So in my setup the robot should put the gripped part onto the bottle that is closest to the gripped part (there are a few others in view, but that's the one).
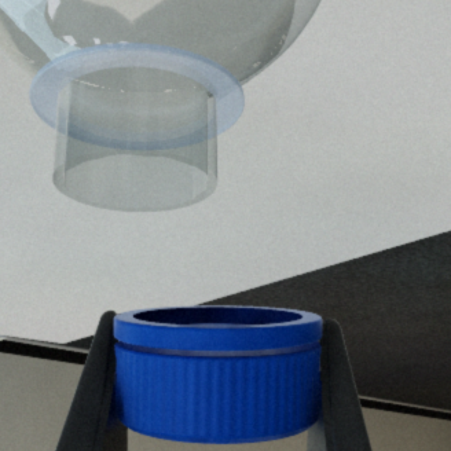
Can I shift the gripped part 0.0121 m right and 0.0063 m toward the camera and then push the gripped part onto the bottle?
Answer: No. That move goes the wrong way. Tilt the gripped part's back end 19.2° toward the camera, pivoting on its leading end. Shift the gripped part 0.0121 m left and 0.0063 m toward the camera. Then push it straight on.
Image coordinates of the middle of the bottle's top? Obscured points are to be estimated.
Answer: [135, 183]
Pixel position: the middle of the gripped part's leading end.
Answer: [217, 315]
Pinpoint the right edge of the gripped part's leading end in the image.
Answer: [320, 315]
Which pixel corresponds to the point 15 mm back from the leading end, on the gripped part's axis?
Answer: [217, 417]
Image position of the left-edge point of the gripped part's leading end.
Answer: [113, 315]
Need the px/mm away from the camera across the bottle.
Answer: 2.6
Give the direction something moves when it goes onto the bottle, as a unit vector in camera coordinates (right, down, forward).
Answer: [0.01, -0.95, 0.31]
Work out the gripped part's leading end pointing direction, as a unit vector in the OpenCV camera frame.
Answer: [0.00, -1.00, -0.02]
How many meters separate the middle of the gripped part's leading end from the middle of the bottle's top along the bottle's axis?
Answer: 0.0180 m
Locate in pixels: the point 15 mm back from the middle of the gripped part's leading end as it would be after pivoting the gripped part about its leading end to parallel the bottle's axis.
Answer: [218, 420]
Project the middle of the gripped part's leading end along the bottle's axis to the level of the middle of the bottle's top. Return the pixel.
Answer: [216, 200]
